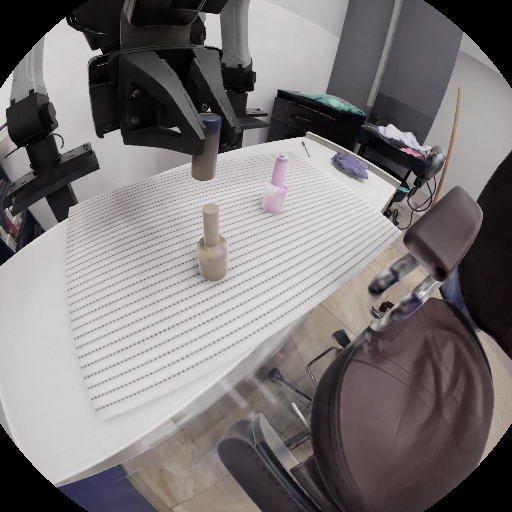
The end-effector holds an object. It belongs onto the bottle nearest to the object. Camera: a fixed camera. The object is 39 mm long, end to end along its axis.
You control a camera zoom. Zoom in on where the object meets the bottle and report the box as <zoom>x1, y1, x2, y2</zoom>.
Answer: <zoom>120, 90, 270, 240</zoom>
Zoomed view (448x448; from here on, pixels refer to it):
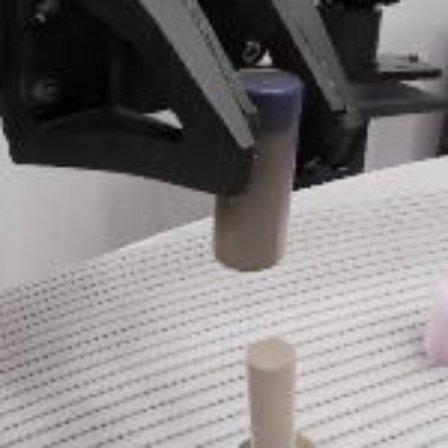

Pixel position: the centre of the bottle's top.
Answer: (270, 353)

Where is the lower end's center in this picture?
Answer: (249, 252)

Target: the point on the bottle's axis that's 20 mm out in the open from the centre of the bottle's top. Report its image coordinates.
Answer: (270, 279)

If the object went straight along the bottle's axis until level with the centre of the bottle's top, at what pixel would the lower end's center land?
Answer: (251, 349)
